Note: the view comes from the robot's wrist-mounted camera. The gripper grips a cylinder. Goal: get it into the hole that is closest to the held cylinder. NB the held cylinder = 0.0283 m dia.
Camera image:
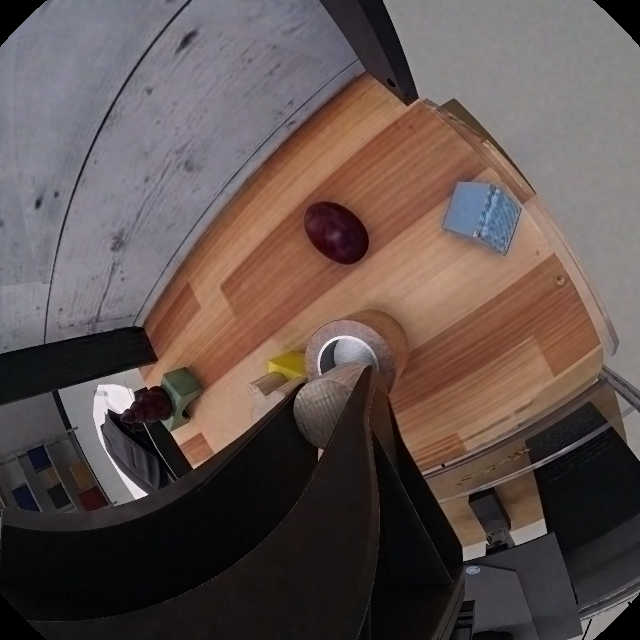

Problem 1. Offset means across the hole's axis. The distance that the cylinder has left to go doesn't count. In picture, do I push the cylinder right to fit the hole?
No

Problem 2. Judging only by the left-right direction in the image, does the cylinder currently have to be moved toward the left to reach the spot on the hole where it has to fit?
Yes

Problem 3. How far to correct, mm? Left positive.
9 mm

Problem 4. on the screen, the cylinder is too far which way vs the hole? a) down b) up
a

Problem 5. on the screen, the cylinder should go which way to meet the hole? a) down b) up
b

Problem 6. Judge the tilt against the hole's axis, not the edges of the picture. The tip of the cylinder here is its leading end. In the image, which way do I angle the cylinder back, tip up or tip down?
Tip up

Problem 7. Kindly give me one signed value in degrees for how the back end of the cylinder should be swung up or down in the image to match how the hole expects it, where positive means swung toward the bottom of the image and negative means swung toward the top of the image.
+5°

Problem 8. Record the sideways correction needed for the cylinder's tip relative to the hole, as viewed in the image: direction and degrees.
Right, 2°
